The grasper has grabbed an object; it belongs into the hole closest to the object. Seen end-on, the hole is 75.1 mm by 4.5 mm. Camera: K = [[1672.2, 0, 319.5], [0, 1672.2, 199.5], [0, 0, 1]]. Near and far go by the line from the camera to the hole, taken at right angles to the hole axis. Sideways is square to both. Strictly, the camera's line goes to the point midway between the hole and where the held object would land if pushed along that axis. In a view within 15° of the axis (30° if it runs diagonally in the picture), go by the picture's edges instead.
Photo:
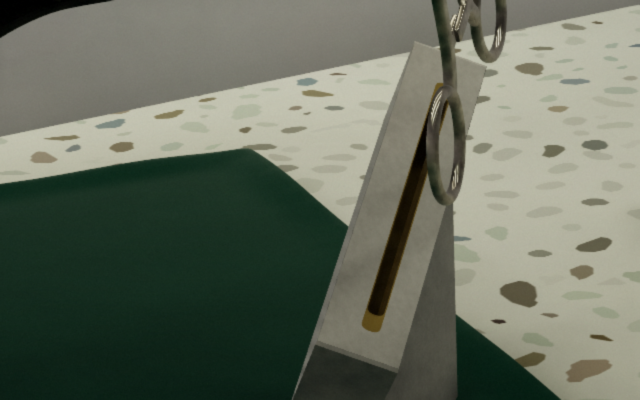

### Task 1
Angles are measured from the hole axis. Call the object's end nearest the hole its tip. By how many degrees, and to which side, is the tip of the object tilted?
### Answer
27° to the right
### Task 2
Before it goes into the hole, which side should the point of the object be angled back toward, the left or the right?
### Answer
It should be angled back toward the left.
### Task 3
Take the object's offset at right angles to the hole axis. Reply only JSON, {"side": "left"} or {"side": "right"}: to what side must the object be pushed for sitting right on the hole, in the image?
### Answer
{"side": "left"}
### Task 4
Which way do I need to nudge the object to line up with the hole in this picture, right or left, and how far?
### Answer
Left, 7.2 mm
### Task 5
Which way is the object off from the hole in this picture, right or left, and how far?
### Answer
Right, 7.2 mm
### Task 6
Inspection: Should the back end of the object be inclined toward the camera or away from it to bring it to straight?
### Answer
The back end should be inclined 2° toward the camera.
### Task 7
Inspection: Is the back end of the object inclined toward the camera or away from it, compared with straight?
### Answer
The back end is inclined 2° away from the camera.
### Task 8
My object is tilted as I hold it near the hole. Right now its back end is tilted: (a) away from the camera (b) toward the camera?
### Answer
a
